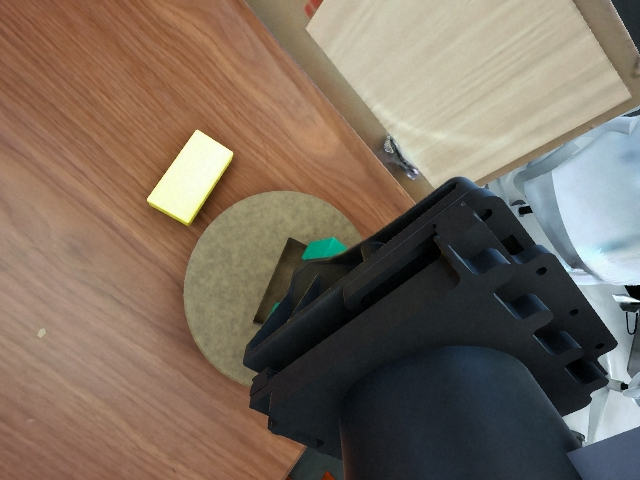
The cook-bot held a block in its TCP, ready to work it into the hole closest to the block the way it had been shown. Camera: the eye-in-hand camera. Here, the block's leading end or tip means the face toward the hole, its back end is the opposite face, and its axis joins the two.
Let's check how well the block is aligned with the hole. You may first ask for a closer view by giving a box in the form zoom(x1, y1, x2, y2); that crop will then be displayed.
zoom(220, 200, 390, 370)
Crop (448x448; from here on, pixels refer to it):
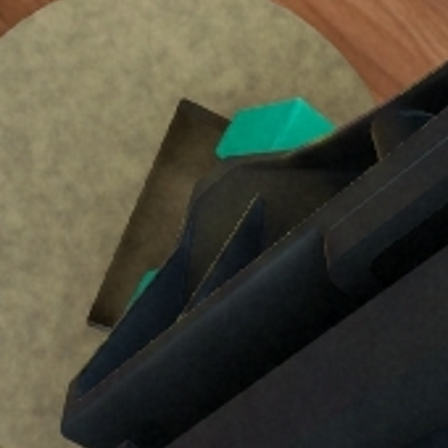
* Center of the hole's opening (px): (189, 229)
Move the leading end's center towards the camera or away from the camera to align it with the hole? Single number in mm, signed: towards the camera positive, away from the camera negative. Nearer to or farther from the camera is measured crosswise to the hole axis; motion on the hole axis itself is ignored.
6.3
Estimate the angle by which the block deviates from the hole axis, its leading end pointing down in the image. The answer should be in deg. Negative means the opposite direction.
2
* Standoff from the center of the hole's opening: 10.9 mm
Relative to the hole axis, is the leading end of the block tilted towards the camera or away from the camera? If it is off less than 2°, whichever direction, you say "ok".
Towards
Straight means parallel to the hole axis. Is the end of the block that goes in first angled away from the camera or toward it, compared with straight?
toward
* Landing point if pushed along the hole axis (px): (210, 237)
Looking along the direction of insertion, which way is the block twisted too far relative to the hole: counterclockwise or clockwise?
clockwise
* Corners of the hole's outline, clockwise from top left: (181, 96), (281, 145), (196, 365), (84, 324)
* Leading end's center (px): (225, 239)
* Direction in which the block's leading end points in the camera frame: [-0.52, 0.10, 0.85]
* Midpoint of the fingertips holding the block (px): (259, 204)
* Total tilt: 8°
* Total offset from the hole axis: 6.4 mm
